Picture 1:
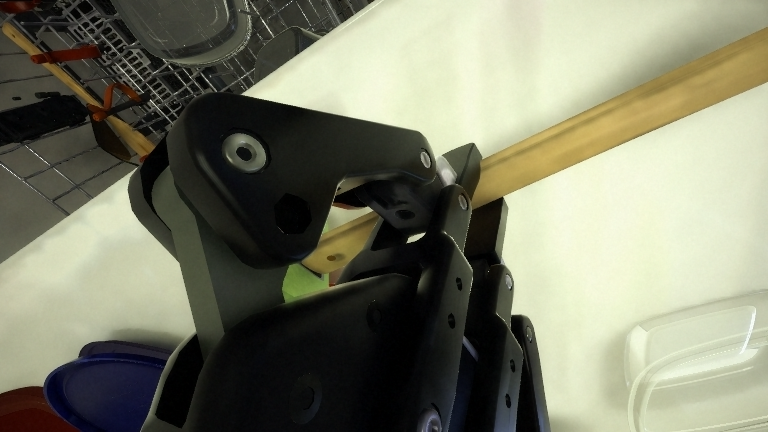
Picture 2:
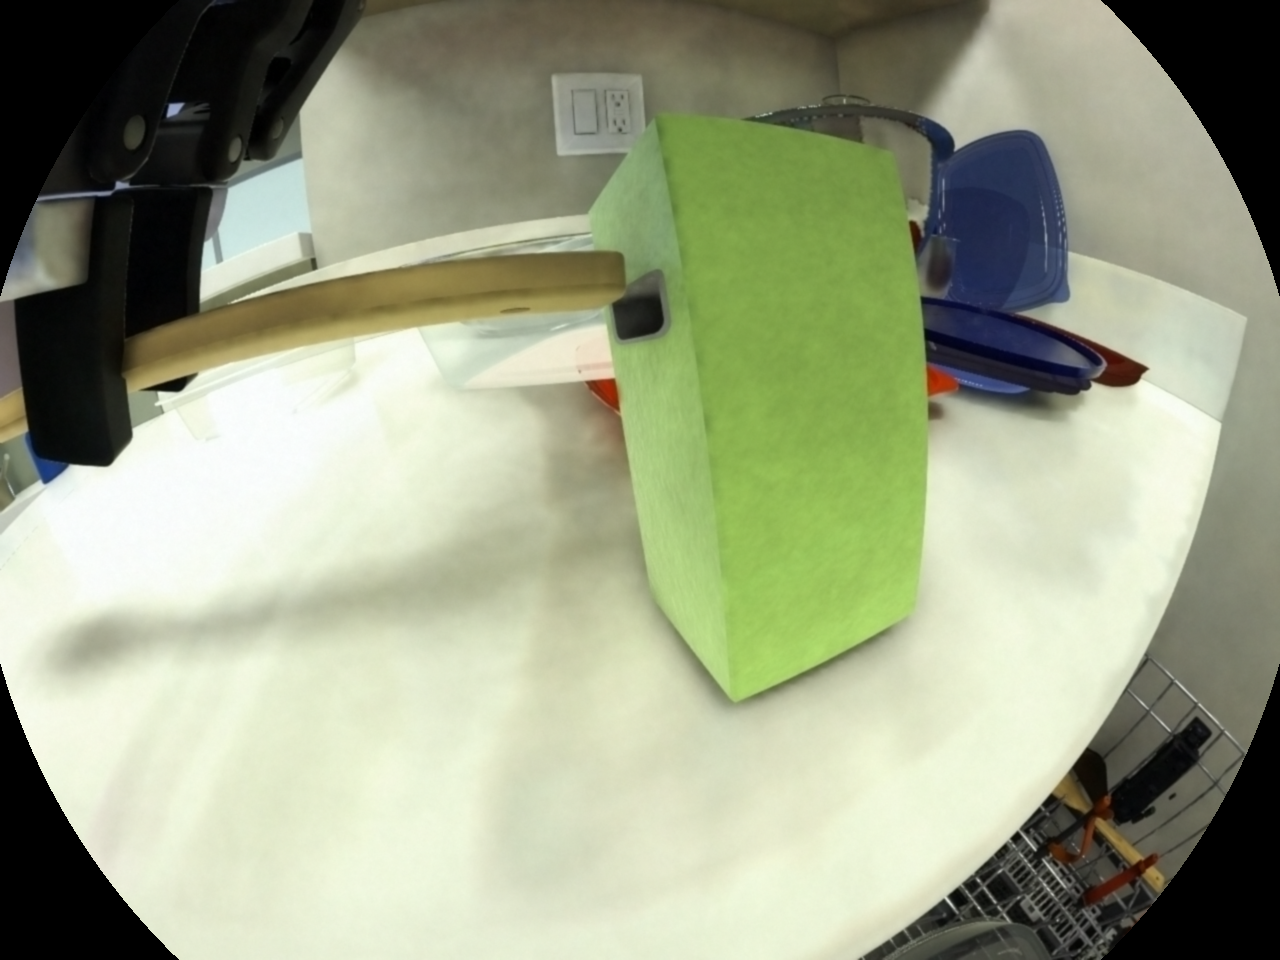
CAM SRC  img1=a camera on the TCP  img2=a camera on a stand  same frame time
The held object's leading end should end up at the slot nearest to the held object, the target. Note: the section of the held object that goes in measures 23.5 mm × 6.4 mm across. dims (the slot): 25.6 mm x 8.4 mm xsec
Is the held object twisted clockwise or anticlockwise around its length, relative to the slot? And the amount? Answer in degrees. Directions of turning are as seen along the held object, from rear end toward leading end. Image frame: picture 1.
0.1° anticlockwise
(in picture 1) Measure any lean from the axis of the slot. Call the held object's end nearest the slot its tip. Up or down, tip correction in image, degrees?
Down 1.6°
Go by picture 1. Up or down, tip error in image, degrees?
Up 1.6°
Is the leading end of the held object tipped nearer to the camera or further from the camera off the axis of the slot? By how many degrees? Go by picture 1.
6.4° further
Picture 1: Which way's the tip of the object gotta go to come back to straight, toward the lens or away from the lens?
Toward
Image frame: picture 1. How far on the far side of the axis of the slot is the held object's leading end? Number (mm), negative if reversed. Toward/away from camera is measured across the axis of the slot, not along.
-6
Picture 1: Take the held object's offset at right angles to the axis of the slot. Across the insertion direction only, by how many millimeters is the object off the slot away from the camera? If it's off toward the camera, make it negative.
-6 mm
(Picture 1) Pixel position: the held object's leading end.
[307, 262]
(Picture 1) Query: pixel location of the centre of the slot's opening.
[307, 262]
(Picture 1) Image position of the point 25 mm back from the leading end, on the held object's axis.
[345, 245]
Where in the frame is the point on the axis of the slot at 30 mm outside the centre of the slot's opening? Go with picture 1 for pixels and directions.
[352, 239]
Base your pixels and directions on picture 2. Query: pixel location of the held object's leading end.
[611, 284]
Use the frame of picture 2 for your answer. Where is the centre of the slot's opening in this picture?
[634, 312]
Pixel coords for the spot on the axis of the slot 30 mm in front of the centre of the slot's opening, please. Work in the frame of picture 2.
[452, 345]
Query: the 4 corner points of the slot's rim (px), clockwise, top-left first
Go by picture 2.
[611, 299], [656, 273], [665, 331], [618, 341]
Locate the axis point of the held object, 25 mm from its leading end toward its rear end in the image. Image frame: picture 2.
[446, 294]
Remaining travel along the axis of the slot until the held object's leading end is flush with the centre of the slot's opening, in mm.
4 mm
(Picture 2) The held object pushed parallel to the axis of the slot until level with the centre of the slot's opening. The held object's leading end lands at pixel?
[637, 281]
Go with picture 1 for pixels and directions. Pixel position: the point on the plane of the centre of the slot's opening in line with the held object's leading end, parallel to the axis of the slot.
[301, 265]
